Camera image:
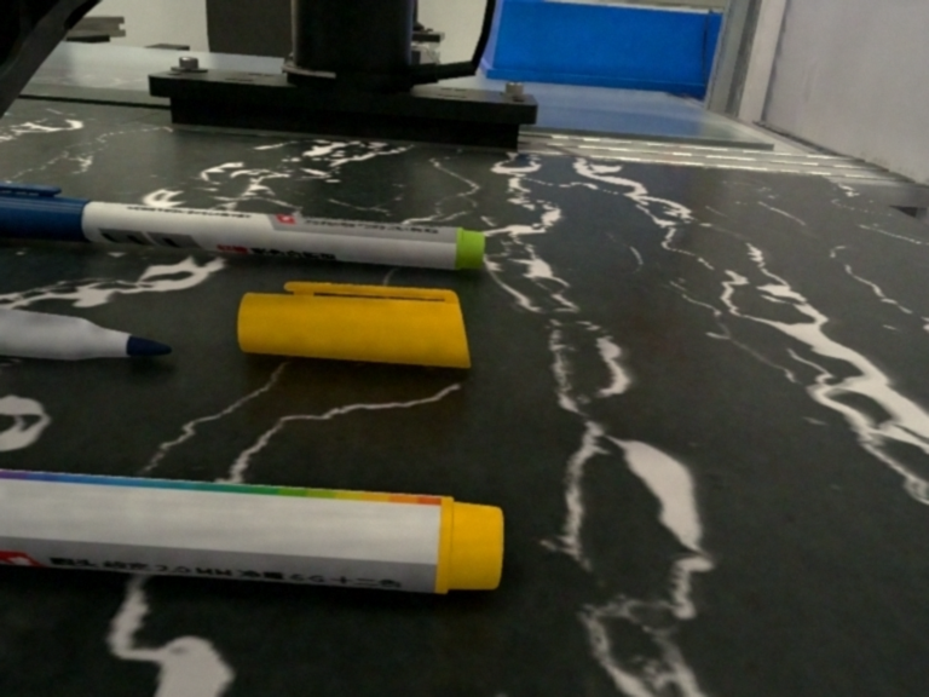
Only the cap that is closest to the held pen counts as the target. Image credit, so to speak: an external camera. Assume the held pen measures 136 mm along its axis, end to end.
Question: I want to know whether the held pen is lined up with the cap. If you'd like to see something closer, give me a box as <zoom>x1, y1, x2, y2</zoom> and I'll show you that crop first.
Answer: <zoom>50, 190, 330, 470</zoom>
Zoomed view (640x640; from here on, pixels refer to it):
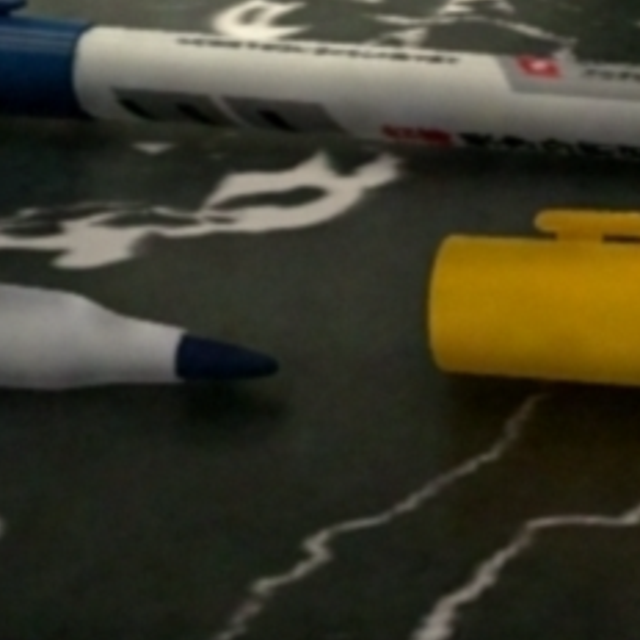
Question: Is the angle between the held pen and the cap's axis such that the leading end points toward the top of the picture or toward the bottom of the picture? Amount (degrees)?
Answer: Down, 3 degrees
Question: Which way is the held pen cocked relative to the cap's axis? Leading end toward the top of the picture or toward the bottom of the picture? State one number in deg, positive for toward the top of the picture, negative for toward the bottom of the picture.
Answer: -3
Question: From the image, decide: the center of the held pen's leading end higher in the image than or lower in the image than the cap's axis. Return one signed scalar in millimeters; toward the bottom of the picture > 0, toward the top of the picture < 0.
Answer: 6
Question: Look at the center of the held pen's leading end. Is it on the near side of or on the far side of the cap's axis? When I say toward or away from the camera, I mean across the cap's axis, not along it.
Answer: Near side
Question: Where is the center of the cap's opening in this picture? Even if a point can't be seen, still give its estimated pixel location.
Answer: (447,303)
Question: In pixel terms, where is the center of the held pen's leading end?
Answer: (279,367)
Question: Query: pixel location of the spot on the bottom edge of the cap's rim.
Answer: (443,361)
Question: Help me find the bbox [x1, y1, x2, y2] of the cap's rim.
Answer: [431, 245, 462, 361]
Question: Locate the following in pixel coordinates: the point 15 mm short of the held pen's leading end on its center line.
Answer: (87,346)
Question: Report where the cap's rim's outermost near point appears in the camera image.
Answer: (431,301)
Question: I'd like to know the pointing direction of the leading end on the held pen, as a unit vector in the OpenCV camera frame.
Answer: [0.99, 0.11, 0.05]
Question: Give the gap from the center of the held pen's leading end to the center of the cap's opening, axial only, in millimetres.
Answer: 12 mm
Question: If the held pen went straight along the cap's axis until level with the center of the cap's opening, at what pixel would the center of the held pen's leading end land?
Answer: (435,376)
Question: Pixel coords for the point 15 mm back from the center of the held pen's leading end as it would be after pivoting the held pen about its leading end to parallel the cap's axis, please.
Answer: (88,355)
